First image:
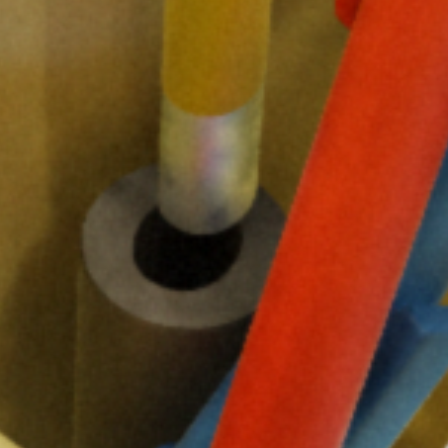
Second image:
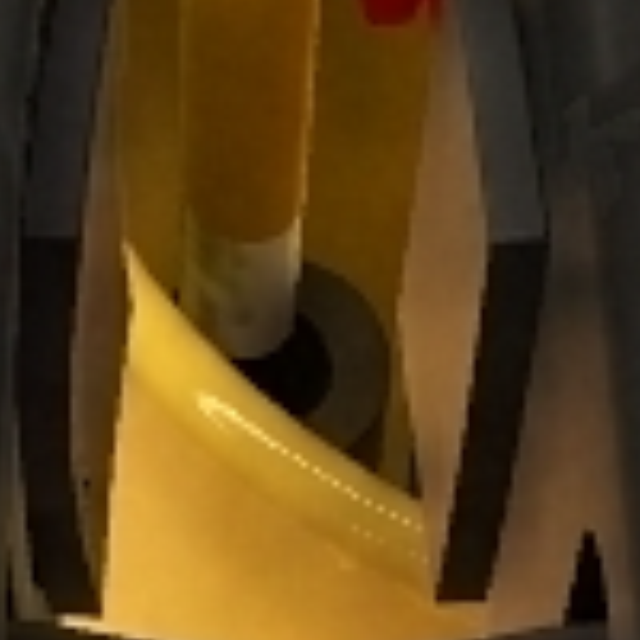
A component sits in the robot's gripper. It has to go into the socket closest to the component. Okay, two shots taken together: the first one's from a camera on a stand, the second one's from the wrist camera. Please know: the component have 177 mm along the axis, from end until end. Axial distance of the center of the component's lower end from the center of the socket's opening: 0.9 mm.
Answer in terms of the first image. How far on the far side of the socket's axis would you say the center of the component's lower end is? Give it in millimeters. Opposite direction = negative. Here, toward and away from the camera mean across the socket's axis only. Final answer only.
3.6
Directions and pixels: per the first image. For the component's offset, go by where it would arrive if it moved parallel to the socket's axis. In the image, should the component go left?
Yes
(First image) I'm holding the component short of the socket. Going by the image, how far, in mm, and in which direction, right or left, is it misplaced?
1.1 mm, right
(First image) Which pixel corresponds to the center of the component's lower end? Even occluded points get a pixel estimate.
(206, 199)
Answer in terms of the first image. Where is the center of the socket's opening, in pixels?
(187, 242)
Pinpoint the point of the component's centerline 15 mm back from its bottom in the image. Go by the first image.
(213, 71)
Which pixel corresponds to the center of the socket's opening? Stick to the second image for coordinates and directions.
(267, 360)
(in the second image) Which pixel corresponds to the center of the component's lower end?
(236, 309)
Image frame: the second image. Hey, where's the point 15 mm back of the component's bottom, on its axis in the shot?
(241, 183)
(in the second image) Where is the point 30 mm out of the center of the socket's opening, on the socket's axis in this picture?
(288, 92)
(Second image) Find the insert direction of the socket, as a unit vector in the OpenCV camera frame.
[-0.07, 0.69, 0.72]
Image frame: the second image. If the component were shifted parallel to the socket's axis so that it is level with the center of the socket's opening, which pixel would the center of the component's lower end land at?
(235, 317)
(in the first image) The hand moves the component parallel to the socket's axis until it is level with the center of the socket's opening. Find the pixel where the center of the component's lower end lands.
(205, 206)
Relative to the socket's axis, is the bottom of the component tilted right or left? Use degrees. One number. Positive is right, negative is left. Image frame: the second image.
1
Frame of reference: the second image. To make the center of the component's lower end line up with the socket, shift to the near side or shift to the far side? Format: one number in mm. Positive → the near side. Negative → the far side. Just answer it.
3.1
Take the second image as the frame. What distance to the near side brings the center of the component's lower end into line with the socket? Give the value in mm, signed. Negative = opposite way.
3.1
